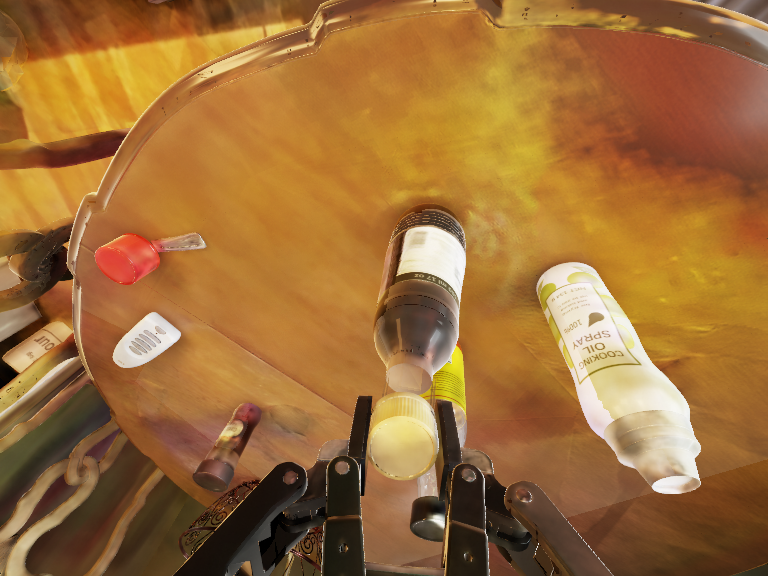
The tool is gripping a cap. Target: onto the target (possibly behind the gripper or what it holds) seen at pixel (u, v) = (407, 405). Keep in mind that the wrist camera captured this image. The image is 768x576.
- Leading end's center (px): [402, 422]
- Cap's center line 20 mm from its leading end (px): [402, 450]
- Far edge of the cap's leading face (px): [399, 452]
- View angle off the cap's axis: 34°
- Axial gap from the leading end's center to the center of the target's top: 8.2 mm
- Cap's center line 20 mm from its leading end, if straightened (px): [397, 461]
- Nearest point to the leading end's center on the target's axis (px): [405, 419]
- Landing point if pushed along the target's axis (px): [404, 408]
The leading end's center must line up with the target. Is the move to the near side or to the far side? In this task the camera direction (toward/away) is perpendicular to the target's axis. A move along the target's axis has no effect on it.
Near side
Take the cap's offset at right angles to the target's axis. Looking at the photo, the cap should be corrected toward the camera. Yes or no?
Yes
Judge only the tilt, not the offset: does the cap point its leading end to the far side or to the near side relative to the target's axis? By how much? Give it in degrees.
Far side, 21°
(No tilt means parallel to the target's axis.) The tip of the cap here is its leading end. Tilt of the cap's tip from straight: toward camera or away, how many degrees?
Away, 21°
